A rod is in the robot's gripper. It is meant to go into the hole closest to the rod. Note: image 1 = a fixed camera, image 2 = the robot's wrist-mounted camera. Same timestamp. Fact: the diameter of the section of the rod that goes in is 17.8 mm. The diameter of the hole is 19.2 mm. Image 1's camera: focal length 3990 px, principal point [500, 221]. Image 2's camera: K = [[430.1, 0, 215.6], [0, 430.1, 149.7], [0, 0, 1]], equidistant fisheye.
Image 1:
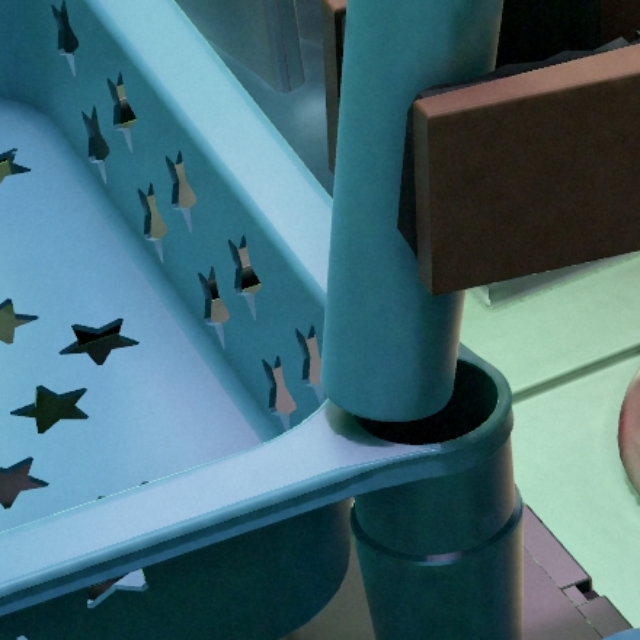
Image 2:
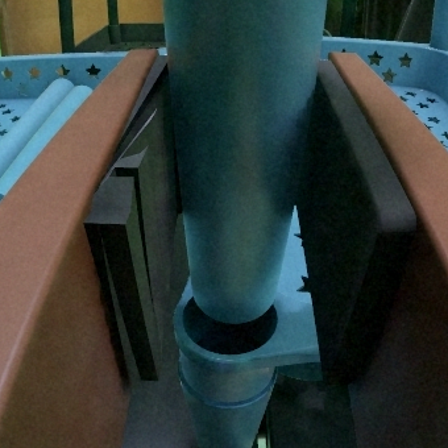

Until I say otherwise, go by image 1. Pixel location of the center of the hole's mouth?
[424, 398]
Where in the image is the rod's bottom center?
[385, 391]
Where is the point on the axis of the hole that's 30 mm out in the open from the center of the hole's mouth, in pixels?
[405, 212]
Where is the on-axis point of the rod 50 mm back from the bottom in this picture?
[419, 56]
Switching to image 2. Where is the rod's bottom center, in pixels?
[234, 290]
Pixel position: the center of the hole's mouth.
[229, 316]
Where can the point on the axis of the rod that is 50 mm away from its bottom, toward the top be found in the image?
[242, 75]
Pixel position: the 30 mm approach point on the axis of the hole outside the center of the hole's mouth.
[233, 196]
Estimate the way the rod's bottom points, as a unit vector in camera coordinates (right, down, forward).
[0.01, 0.78, 0.62]
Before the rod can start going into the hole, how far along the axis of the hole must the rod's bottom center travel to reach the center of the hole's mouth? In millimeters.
2.7 mm
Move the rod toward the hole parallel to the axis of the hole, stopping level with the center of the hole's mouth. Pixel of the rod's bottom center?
[233, 298]
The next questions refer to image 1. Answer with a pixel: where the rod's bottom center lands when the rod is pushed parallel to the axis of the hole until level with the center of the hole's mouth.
[387, 407]
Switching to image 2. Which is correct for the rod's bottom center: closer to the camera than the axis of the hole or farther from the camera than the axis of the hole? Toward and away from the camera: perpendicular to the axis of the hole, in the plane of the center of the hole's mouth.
farther
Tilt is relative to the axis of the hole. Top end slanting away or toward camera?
toward
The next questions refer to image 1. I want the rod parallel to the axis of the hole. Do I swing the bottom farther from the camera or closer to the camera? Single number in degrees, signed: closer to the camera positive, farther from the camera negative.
-4
